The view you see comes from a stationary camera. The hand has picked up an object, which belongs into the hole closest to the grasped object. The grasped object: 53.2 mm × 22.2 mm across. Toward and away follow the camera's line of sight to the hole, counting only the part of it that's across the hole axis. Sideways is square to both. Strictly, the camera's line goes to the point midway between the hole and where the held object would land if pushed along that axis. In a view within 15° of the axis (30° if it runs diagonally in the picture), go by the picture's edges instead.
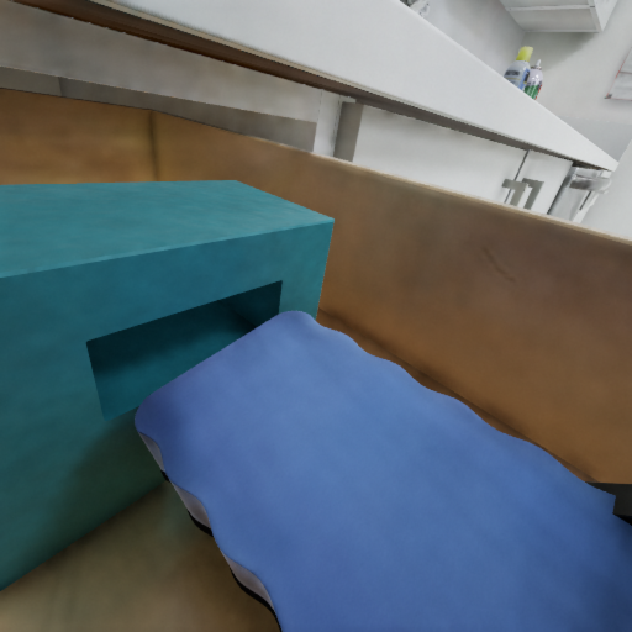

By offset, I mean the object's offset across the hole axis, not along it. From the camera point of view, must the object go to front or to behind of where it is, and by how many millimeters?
To front, 8.0 mm

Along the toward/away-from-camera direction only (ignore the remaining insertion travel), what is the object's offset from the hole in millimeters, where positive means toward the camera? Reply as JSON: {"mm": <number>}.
{"mm": -8.0}

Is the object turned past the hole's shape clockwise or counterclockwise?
counterclockwise

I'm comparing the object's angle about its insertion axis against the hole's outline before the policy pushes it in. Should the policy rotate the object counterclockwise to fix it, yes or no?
No.

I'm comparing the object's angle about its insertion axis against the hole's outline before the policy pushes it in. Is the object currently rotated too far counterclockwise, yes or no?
Yes.

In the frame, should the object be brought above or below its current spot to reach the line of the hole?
Above

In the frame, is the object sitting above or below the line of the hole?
Below

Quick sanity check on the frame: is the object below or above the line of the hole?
Below
